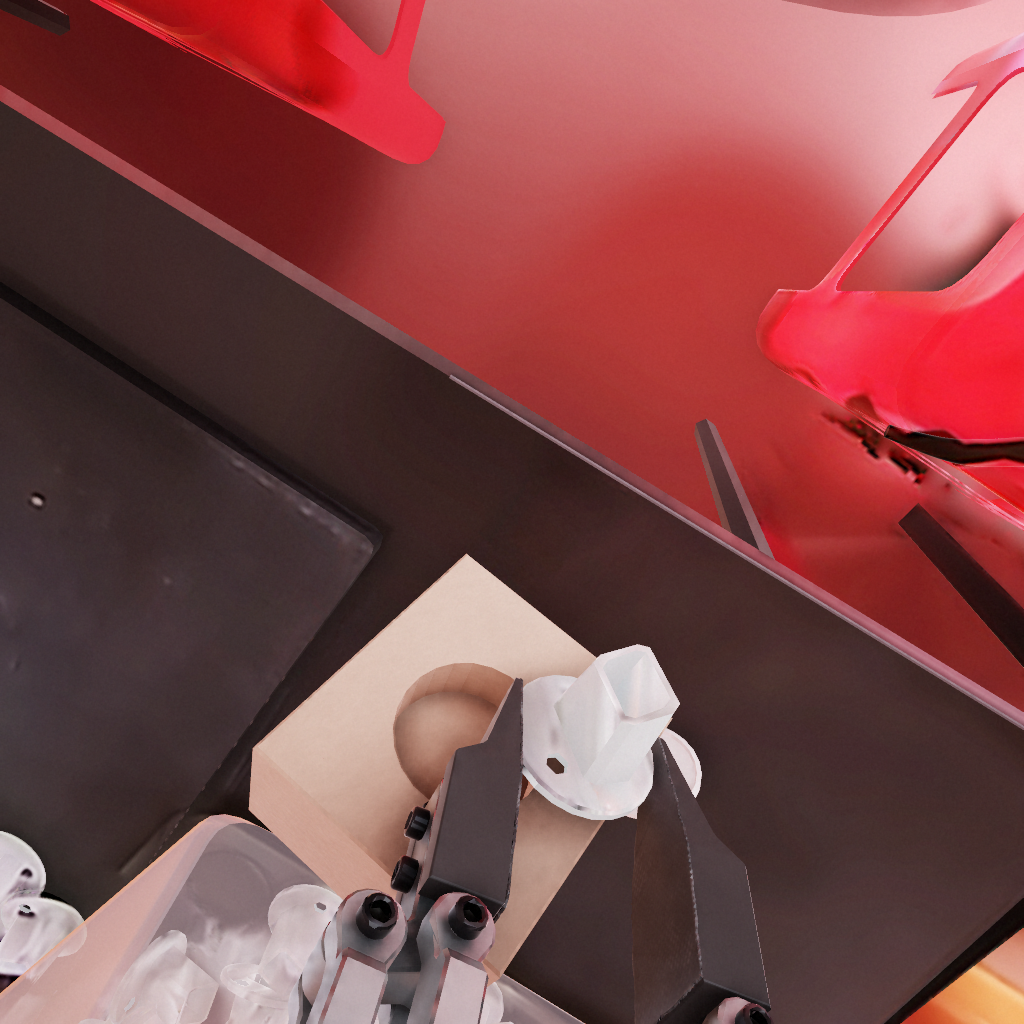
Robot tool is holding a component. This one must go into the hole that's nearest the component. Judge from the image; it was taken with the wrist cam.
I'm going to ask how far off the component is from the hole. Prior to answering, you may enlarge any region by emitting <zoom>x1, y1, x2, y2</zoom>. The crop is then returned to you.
<zoom>300, 454, 870, 1024</zoom>
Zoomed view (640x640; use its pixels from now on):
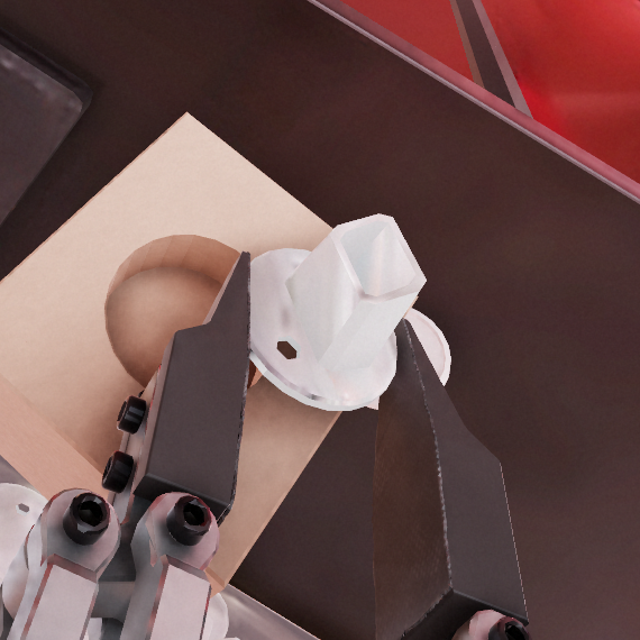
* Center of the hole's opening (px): (193, 314)
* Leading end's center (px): (313, 328)
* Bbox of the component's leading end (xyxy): [230, 254, 392, 412]
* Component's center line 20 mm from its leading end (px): (363, 265)
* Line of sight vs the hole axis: 27°
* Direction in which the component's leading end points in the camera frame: [-0.40, 0.72, 0.57]
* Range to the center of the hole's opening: 18.3 cm
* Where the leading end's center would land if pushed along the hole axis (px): (300, 344)

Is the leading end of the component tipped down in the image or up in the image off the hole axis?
Down

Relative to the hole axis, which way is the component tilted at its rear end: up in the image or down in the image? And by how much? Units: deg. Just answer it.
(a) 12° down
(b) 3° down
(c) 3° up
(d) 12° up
d

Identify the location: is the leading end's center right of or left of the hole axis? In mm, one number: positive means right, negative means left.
21.4

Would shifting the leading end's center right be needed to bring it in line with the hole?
No

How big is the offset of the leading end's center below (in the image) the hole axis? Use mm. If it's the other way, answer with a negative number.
3.5

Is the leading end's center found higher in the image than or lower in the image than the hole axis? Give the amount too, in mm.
Lower, 3.5 mm

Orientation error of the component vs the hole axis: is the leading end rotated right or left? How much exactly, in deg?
Left, 8°
